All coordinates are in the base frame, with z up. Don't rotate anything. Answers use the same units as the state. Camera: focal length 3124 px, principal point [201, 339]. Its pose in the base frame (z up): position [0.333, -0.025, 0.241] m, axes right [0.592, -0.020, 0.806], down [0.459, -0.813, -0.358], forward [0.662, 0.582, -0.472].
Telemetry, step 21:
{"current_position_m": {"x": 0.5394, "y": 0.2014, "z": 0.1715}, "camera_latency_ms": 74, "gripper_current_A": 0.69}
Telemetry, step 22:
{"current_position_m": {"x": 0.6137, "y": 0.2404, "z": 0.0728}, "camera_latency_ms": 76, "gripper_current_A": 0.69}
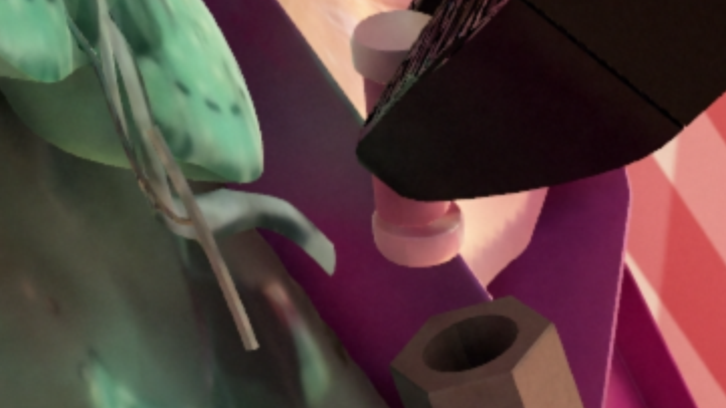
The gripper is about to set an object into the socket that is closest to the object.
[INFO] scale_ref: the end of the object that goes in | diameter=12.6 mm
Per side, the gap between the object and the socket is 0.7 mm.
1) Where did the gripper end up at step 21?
{"x": 0.5394, "y": 0.2014, "z": 0.1715}
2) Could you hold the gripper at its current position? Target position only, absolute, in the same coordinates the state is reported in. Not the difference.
{"x": 0.6137, "y": 0.2404, "z": 0.0728}
